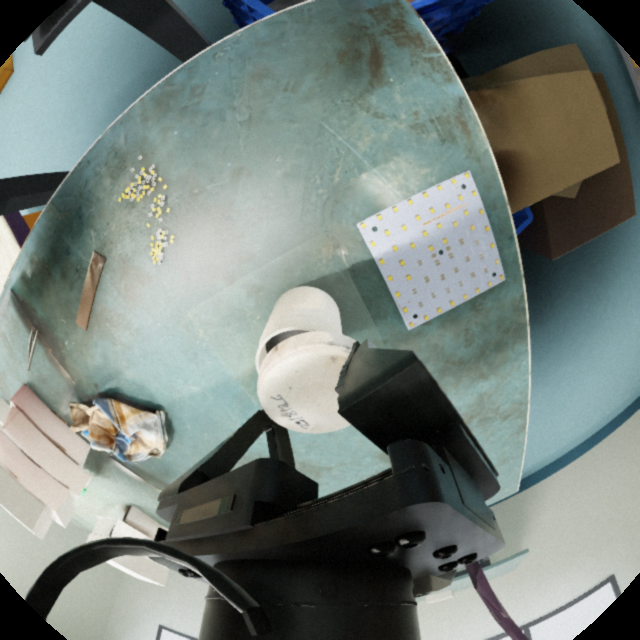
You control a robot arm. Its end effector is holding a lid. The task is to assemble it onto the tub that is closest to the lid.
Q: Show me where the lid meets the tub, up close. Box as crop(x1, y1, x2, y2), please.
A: crop(240, 240, 480, 480)
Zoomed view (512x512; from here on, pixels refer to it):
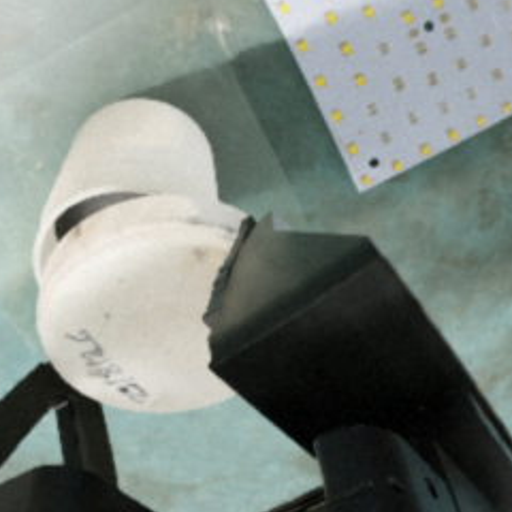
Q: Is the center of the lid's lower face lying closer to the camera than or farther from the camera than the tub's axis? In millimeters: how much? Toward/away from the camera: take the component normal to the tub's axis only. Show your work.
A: Leading end at (164,295), tub at (126,270)
Gap along the axis ≈ 15.2 mm
Pushed straight on, it lands at (166,261)
Its miss has a component of 11.9 px closer to the camera
Scale that way ≈ 2.95 px/mm
Offset = 11.9 / 2.95 = 4.0 mm
Answer: closer, 4.0 mm
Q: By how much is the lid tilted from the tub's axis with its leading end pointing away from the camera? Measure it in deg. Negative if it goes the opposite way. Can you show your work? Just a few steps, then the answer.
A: Leading end at (164,295)
10 mm back along its center line: (167,323)
If it were straight, that would be at (163,320)
The difference has a component of 2.6 px farther from the camera
At about 3.14 px/mm, that's 2.6 / 3.14 = 0.8 mm
Its rear end leans asin(0.8 / 10) = 5° that way, so its leading end points closer to the camera
Answer: -5
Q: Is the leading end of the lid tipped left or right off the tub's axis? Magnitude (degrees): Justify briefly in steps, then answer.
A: Leading end at (164,295)
10 mm back along its center line: (167,323)
If it were straight, that would be at (163,320)
The difference has a component of 4.4 px right
At about 4.15 px/mm, that's 4.4 / 4.15 = 1.1 mm
Its rear end leans asin(1.1 / 10) = 6° that way, so its leading end points left
Answer: left, 6°
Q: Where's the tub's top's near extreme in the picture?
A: (132,185)
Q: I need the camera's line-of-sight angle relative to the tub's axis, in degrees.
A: 36°
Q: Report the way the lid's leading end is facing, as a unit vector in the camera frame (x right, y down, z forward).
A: [-0.08, -0.51, 0.85]
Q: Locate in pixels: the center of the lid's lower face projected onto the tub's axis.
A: (121,303)
